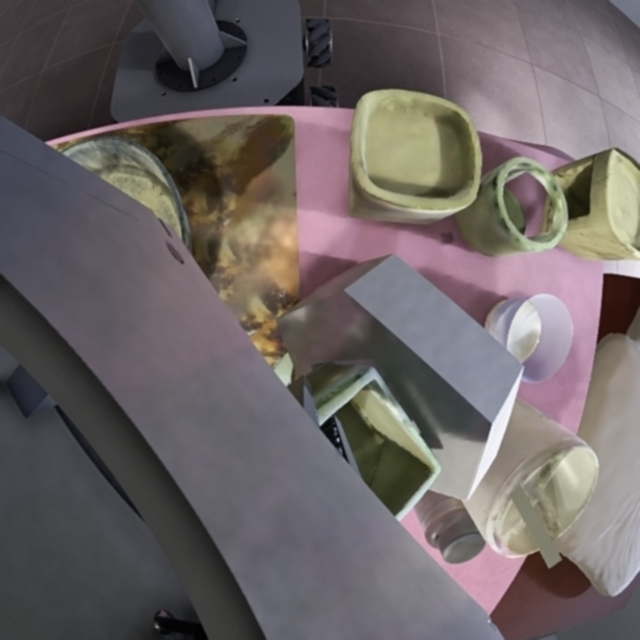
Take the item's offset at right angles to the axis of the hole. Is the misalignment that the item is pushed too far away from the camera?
No
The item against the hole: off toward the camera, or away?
toward the camera
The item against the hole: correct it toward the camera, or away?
away
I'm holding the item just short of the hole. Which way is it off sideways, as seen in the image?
Right.
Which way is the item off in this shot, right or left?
It's off to the right.
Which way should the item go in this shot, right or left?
It should go left.
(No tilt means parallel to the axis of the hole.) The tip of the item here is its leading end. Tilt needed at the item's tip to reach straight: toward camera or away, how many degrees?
Away, 8°
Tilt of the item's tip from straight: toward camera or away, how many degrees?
Toward, 8°
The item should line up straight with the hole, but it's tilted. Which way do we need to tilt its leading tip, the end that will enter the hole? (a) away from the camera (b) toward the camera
a
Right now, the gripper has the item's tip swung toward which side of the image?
Right
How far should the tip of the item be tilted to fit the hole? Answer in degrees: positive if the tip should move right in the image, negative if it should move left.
-3°
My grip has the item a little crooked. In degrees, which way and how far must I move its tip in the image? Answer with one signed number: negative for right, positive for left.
3°
